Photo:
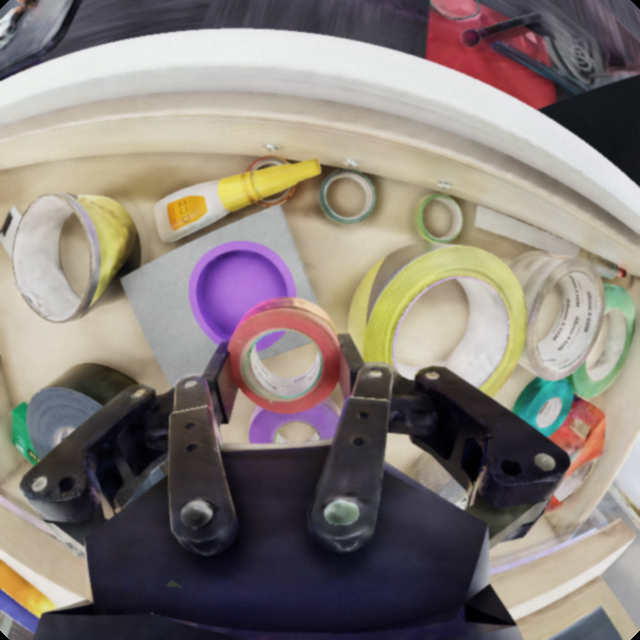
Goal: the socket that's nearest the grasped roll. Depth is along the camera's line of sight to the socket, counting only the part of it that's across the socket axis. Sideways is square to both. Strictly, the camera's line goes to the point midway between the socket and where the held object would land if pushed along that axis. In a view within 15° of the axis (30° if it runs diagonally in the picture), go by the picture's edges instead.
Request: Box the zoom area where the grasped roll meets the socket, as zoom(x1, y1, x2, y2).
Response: zoom(140, 190, 460, 510)
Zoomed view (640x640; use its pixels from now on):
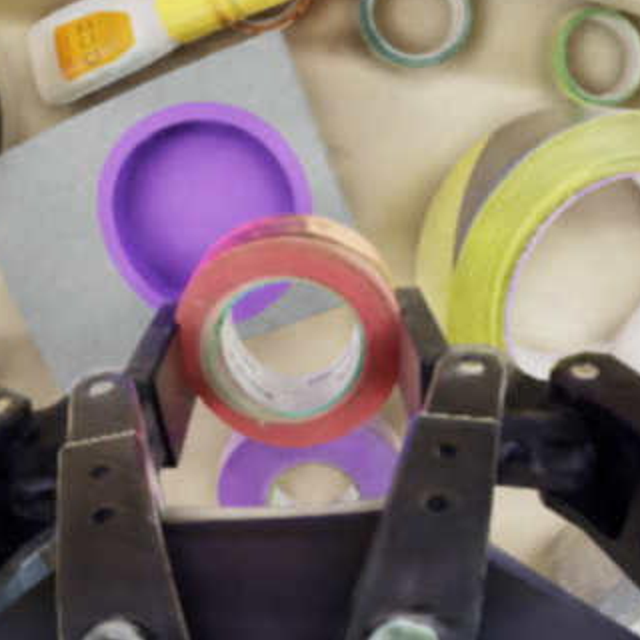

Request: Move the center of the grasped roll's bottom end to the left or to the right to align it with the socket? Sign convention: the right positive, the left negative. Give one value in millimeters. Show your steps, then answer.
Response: Leading end at (293, 317), socket at (201, 218)
Gap along the axis ≈ 33.5 mm
Pushed straight in, it lands at (298, 275)
Its miss has a component of 112.2 px to the right
Scale that way ≈ 3.45 px/mm
Offset = 112.2 / 3.45 = 32.5 mm
So: -32.5

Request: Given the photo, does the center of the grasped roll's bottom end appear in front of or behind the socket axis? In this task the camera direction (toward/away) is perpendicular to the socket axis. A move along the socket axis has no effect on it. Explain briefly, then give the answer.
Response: Leading end at (293, 317), socket at (201, 218)
Gap along the axis ≈ 33.5 mm
Pushed straight in, it lands at (298, 275)
Its miss has a component of 13.6 px away from the viewer
Scale that way ≈ 3.33 px/mm
Offset = 13.6 / 3.33 = 4.1 mm
So: Behind

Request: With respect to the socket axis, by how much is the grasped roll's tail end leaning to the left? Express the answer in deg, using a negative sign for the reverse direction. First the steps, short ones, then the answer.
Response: Leading end at (293, 317)
10 mm back along its center line: (292, 336)
If it were straight, that would be at (291, 333)
The difference has a component of 2.0 px to the right
At about 4.42 px/mm, that's 2.0 / 4.42 = 0.5 mm
Its tail end leans asin(0.5 / 10) = 3° that way, so its leading end points to the left
So: -3

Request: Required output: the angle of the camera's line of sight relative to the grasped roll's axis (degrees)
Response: 26
